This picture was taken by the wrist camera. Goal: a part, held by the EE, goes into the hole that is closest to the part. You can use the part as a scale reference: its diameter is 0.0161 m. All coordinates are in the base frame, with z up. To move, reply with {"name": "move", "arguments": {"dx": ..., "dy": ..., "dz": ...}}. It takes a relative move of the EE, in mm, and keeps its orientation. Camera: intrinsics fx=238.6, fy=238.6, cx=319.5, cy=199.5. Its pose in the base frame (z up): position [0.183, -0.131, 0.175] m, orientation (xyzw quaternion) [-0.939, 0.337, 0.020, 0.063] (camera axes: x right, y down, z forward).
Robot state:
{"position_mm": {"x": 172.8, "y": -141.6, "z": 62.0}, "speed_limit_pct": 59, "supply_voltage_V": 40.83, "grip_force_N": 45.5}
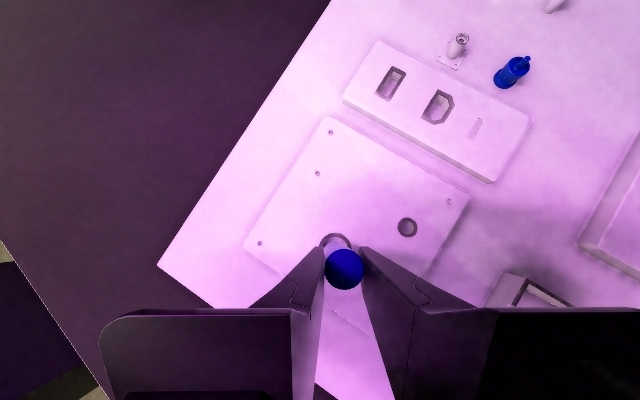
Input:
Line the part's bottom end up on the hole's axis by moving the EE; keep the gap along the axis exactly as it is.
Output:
{"name": "move", "arguments": {"dx": 0.6, "dy": 1.6, "dz": 0.0}}
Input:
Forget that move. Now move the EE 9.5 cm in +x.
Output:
{"name": "move", "arguments": {"dx": 95.0, "dy": 0.0, "dz": 0.0}}
